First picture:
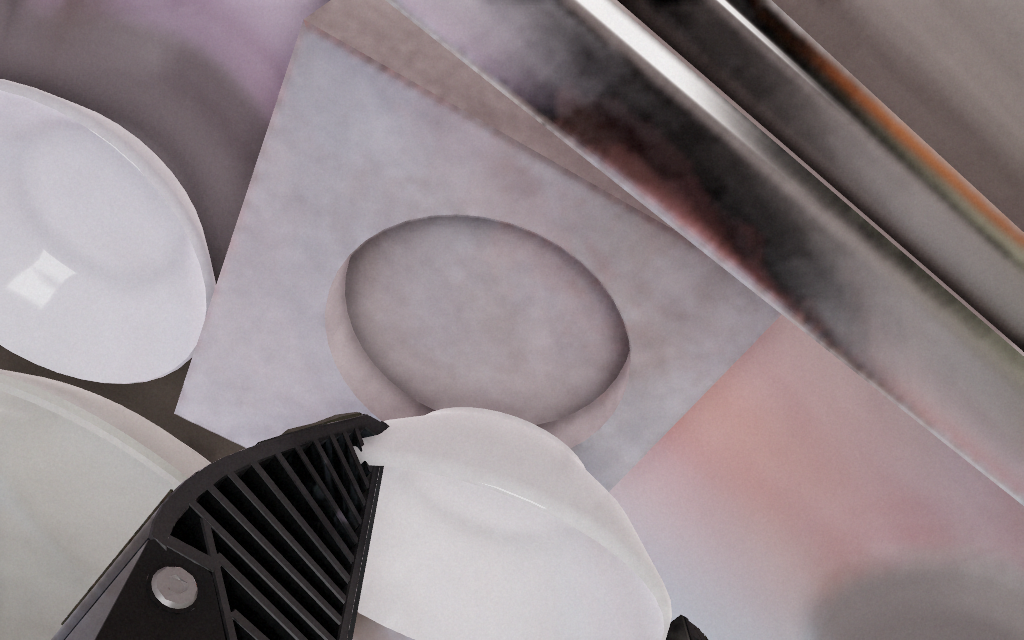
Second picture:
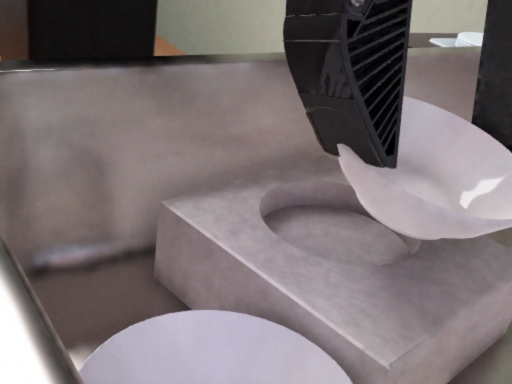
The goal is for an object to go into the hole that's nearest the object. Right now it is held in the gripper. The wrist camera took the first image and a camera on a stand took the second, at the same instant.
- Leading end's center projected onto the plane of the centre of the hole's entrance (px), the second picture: (397, 226)
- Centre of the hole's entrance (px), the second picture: (339, 218)
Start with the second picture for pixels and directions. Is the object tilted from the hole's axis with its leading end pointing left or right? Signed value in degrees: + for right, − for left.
-11
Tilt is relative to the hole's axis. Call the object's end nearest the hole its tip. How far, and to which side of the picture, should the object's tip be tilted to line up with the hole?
11° to the right
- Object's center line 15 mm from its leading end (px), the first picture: (473, 536)
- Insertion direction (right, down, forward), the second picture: [-0.14, 0.88, 0.45]
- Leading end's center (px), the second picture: (403, 204)
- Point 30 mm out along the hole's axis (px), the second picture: (358, 139)
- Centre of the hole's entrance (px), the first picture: (474, 352)
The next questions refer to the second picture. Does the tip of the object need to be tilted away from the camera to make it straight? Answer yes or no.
no
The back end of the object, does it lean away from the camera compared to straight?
No
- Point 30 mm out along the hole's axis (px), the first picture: (432, 472)
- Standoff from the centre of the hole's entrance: 9 mm
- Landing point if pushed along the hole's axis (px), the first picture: (505, 433)
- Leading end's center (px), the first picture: (497, 466)
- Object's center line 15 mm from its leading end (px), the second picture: (422, 170)
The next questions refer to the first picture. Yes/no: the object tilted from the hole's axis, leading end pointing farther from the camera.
No
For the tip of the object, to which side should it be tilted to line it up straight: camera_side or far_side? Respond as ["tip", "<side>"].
["tip", "far_side"]
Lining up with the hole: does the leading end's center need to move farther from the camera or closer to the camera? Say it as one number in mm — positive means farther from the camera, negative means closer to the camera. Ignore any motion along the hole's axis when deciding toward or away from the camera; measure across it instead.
-18
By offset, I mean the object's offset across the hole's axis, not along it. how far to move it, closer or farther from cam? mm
closer, 18 mm
